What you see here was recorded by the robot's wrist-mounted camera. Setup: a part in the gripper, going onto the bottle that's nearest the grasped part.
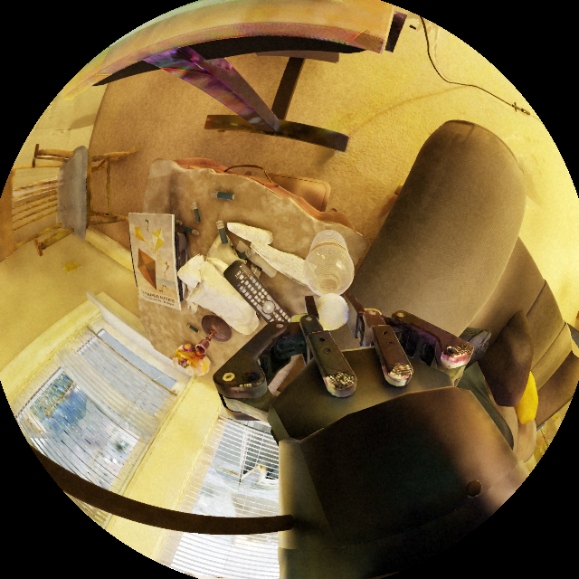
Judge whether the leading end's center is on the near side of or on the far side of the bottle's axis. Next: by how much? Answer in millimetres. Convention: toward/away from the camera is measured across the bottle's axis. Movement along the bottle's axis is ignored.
near side, 5 mm
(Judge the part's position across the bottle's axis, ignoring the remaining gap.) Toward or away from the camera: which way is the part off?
Toward the camera
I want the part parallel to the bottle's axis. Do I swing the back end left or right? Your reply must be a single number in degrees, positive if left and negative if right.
11
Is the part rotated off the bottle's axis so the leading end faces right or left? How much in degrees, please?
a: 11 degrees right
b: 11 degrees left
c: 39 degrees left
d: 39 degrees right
b
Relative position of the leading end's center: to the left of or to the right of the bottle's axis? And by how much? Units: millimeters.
right, 2 mm
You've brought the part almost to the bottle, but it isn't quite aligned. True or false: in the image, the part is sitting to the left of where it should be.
False
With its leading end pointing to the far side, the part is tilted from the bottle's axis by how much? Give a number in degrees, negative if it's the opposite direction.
5
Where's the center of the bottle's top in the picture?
(328, 287)
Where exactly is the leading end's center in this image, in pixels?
(329, 309)
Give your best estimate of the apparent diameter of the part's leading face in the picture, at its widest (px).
35 px
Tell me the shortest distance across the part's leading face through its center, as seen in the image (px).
31 px
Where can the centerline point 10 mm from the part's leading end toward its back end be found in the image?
(332, 315)
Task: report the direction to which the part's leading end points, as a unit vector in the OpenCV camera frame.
[-0.01, -0.35, 0.94]
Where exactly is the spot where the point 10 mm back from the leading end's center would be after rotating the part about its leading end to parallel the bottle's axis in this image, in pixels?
(329, 316)
